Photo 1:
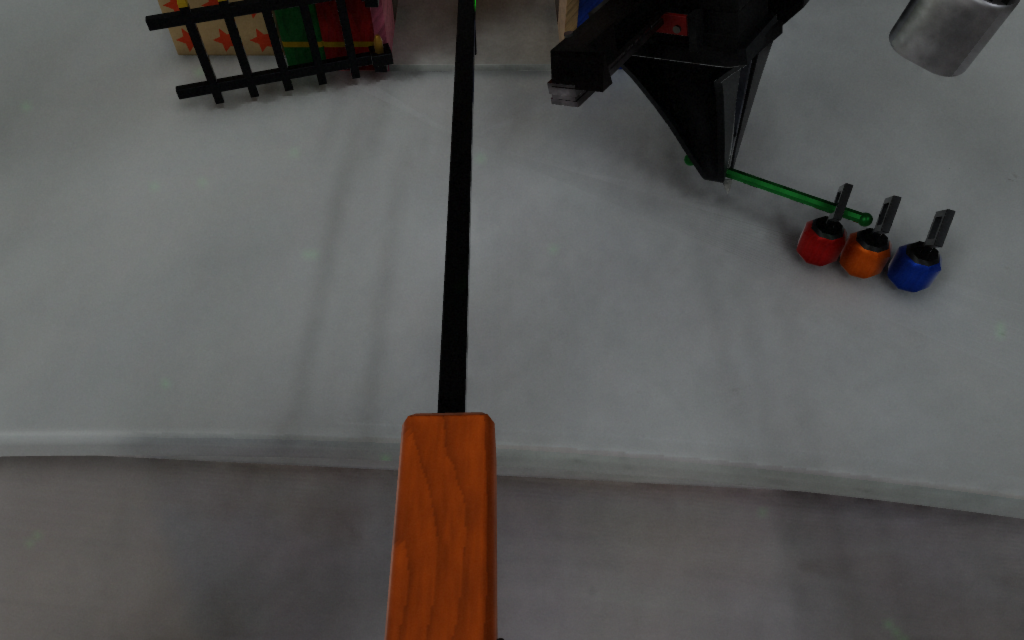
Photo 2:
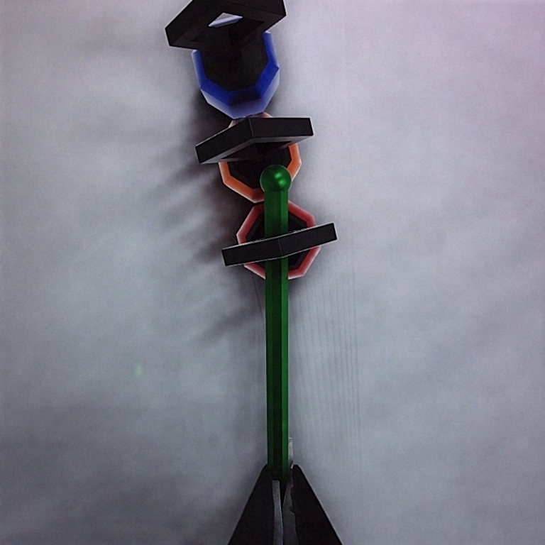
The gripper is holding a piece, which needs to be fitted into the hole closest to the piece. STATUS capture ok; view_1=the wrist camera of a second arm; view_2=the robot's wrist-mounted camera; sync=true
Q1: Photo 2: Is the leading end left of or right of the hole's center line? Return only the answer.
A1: right
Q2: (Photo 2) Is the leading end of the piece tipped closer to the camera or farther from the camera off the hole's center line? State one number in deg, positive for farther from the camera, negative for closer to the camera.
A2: -5
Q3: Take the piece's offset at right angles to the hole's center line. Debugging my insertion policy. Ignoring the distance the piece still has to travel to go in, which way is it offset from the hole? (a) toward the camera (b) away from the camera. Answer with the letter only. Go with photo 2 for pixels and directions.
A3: b
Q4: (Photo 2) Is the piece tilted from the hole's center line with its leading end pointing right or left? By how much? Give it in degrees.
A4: right, 13°
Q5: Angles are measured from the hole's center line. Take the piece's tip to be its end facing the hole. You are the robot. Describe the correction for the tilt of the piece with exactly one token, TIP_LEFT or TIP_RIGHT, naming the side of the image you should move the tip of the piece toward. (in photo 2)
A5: TIP_LEFT
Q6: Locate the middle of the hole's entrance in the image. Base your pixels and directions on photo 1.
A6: [882, 214]
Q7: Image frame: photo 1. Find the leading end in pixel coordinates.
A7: [872, 222]
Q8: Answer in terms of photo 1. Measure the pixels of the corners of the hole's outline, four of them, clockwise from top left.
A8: [884, 204], [889, 202], [881, 224], [876, 225]
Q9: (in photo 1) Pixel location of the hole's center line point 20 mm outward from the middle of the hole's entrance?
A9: [828, 200]
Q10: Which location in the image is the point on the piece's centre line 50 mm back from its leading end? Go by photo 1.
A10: [747, 179]
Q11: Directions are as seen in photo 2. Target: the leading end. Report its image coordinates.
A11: [275, 164]
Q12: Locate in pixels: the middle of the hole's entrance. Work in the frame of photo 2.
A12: [256, 149]
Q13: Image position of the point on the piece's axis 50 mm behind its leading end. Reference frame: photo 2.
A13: [277, 434]
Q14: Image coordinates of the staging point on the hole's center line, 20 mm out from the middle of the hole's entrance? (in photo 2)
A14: [285, 269]
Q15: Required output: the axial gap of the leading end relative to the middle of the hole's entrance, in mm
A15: 2.6 mm
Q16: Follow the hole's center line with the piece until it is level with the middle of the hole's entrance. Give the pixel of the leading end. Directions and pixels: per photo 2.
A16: [272, 148]
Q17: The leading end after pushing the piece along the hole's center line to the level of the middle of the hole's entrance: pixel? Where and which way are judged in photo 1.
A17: [879, 223]
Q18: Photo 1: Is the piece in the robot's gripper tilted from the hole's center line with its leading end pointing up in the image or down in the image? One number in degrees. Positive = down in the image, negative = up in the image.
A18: 4
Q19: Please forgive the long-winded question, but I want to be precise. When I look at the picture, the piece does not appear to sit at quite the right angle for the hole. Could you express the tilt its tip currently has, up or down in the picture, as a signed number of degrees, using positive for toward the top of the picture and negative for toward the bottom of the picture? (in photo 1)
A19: -4°
